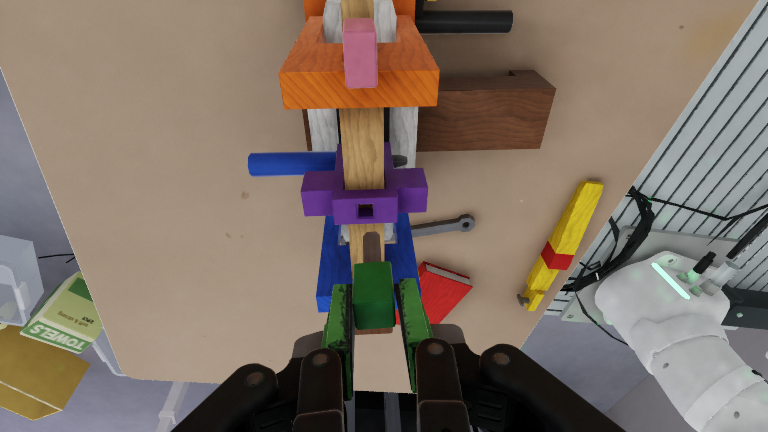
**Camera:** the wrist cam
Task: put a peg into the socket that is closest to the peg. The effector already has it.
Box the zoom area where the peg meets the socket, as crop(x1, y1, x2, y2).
crop(310, 160, 450, 300)
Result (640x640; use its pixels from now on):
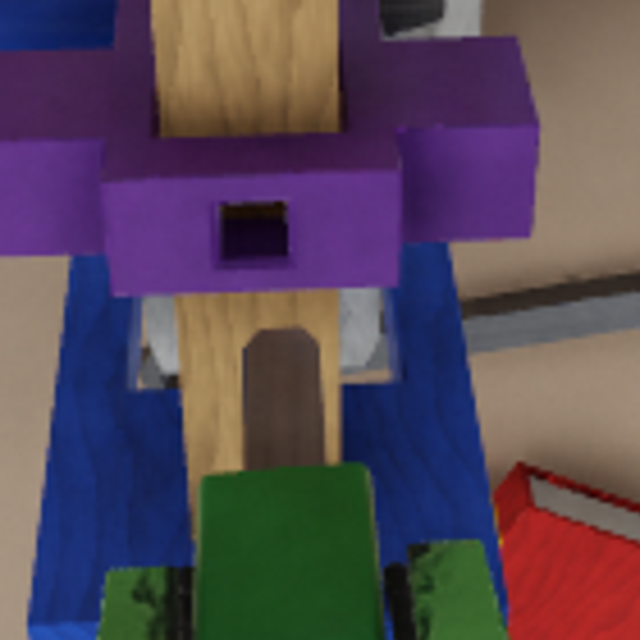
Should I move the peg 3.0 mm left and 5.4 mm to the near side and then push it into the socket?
No. That move goes the wrong way. Tilt the peg's tail end 3.9° to the far side, pivoting on its leading end. Roll it 3.0° clockwise, as seen from its tail end. Shift the peg 3.0 mm left and 5.4 mm to the far side. Then push it straight in.
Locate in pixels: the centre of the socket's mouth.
(253, 235)
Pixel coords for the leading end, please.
(282, 345)
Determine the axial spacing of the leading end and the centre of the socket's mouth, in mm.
27.3
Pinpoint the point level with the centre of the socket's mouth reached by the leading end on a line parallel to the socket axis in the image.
(277, 198)
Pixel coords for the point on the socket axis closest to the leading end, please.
(256, 384)
